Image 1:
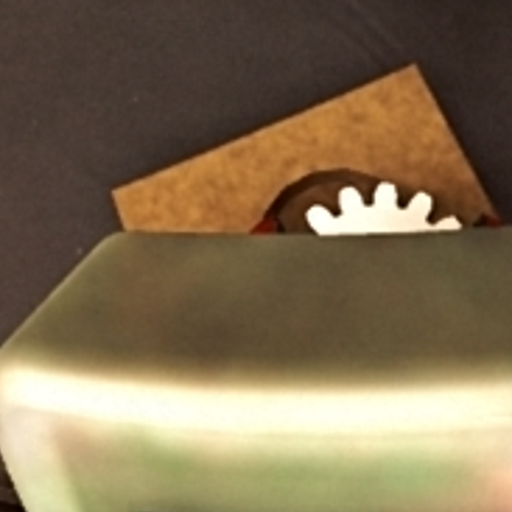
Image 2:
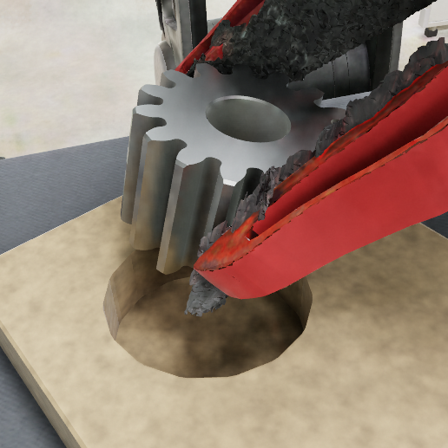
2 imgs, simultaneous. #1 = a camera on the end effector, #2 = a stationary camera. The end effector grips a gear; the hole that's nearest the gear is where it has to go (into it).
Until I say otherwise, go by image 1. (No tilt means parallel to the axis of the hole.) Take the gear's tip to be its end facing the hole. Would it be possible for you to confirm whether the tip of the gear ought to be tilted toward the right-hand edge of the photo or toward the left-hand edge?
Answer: It ought to be tilted toward the left-hand edge.
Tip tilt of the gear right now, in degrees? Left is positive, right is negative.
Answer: -2.2°
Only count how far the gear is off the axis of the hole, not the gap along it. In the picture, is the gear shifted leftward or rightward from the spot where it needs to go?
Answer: It's shifted rightward.
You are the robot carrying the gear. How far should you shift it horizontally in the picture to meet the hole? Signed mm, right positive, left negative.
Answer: -11.3 mm
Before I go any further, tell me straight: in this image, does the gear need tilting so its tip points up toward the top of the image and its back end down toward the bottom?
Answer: No
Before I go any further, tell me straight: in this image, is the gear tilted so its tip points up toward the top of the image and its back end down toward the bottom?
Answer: Yes
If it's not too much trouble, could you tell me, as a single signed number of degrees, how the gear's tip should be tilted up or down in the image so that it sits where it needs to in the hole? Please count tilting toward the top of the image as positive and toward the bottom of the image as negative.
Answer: -12.9°
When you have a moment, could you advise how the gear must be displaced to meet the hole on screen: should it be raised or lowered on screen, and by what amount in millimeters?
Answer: Raised, 5.8 mm
